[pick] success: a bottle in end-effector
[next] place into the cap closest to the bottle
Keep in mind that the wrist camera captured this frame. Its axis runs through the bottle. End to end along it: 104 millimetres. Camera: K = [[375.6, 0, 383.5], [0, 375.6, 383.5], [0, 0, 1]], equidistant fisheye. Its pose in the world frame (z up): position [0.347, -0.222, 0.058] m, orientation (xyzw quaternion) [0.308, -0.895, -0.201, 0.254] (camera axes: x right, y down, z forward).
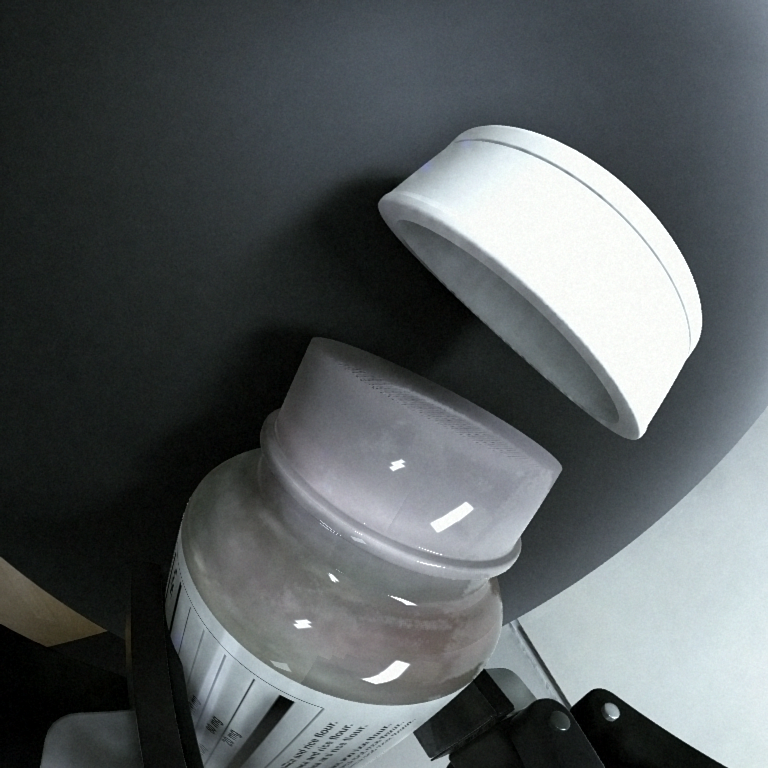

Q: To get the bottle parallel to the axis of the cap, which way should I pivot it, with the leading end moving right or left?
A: right
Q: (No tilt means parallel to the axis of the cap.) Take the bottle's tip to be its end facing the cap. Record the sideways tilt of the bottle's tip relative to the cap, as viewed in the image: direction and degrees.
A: Left, 15.3°
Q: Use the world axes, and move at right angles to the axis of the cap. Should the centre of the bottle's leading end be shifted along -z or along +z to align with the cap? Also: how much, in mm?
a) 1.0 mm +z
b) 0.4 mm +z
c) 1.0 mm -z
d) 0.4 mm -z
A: a
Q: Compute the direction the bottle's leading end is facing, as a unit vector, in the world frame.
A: [0.18, -0.96, -0.20]
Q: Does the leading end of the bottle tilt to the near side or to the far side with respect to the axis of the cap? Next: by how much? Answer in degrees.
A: 0.9 degrees to the far side
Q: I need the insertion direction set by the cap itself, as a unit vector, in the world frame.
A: [0.00, -1.00, 0.00]
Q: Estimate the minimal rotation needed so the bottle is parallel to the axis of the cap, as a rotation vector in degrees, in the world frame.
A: [-11, 0, -10]
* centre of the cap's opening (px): (506, 322)
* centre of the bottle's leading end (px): (440, 398)
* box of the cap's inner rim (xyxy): [396, 219, 619, 423]
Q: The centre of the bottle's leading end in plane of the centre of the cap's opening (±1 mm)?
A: no
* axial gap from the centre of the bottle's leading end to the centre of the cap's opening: 12.6 mm
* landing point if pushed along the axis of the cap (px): (506, 324)
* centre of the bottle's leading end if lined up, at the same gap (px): (438, 398)
